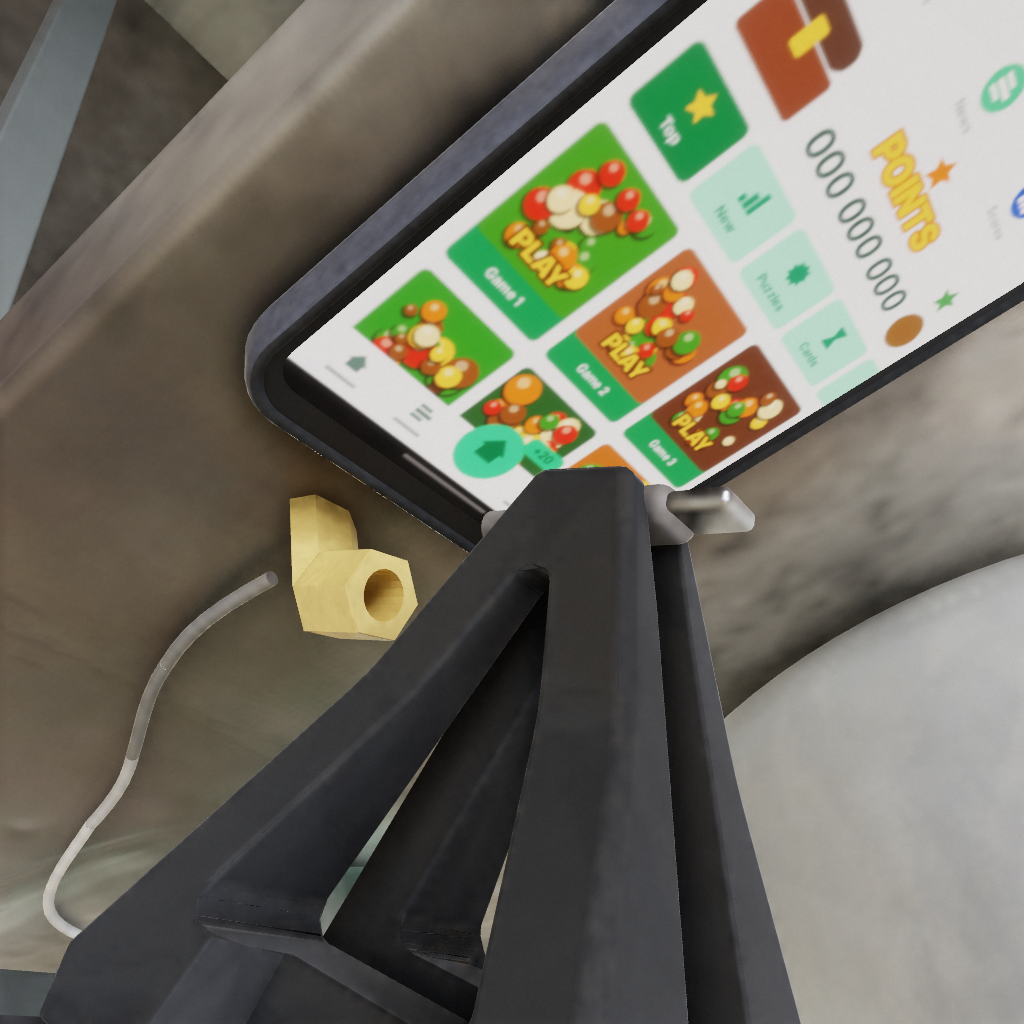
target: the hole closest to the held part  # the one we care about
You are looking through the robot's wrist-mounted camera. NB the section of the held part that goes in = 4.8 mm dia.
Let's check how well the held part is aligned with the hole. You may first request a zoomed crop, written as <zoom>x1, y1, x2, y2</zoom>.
<zoom>290, 450, 550, 710</zoom>
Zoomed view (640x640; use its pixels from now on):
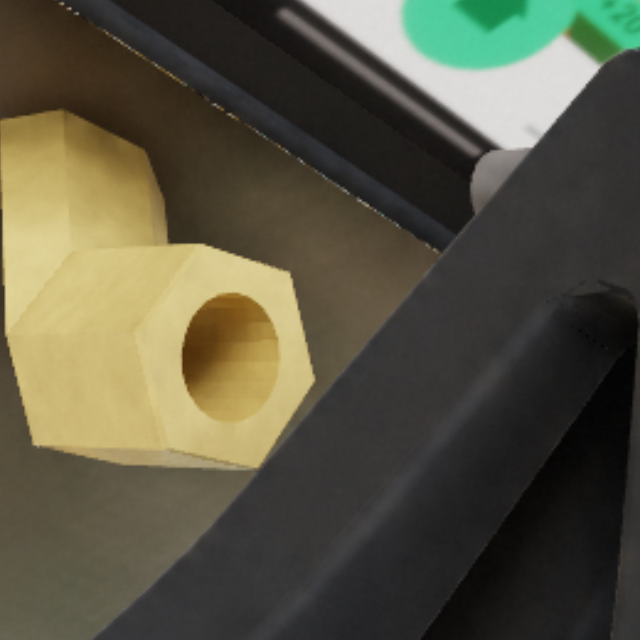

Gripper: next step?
Shift the held part 9.4 mm toward the bottom of the picture and 2.5 mm to the far side. Then push it straight in.
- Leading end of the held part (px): (498, 192)
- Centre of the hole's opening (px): (231, 357)
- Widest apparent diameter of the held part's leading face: 84 px
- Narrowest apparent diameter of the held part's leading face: 54 px
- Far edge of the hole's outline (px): (280, 354)
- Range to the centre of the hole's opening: 13.7 cm
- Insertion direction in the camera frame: [-0.77, 0.07, 0.64]
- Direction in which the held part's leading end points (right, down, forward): [-0.77, 0.07, 0.63]
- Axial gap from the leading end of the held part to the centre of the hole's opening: 25.9 mm
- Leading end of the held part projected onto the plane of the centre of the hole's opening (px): (197, 214)
